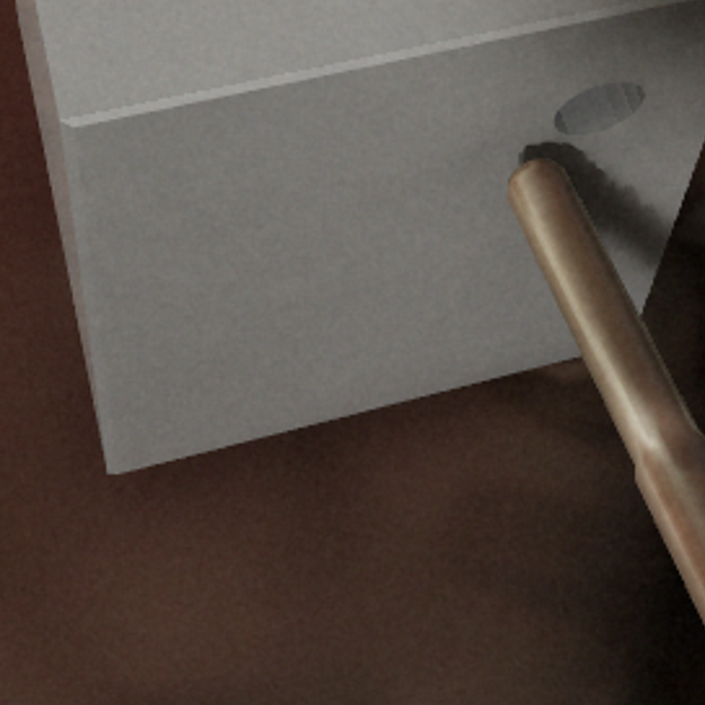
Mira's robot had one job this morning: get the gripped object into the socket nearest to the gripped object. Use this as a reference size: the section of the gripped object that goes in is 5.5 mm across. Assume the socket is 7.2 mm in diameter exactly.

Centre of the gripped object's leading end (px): x=531, y=175
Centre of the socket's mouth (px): x=599, y=108
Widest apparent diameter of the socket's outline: 97 px
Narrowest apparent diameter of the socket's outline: 43 px
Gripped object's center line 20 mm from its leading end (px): x=643, y=400
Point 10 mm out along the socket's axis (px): x=643, y=224
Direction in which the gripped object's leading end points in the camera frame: [-0.38, -0.65, 0.66]
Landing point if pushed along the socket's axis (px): x=514, y=126

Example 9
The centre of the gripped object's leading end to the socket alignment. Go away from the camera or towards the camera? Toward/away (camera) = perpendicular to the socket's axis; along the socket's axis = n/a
Away

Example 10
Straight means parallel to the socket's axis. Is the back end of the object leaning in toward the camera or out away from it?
toward

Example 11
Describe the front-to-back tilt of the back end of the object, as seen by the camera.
Leaning toward the camera

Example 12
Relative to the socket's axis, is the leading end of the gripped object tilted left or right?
Left
